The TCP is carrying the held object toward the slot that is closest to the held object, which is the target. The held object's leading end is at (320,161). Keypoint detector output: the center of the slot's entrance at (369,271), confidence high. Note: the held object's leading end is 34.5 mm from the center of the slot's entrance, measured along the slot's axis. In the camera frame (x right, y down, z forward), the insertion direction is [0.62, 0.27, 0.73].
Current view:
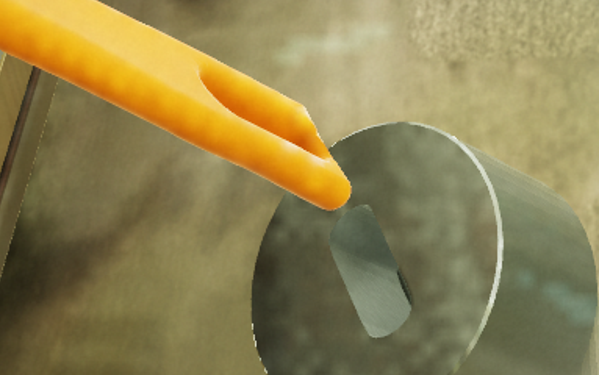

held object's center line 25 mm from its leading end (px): (220,113)
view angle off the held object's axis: 43°
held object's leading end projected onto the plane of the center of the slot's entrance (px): (445,219)
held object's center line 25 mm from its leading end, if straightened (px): (218,113)
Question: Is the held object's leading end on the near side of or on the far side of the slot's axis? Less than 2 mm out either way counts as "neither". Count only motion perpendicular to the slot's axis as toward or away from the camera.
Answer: near side
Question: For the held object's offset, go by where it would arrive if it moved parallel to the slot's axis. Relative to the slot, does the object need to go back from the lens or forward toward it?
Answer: Back from the lens, 11.1 mm.
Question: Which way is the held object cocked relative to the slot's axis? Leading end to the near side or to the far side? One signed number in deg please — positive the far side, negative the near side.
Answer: 1
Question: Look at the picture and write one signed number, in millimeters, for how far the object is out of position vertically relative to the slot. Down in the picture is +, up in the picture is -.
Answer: -13.6 mm
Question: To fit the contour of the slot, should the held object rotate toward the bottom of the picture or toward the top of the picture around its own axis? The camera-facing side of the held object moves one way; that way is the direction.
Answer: down
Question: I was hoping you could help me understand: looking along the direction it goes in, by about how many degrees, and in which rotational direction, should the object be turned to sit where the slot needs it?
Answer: 6° clockwise
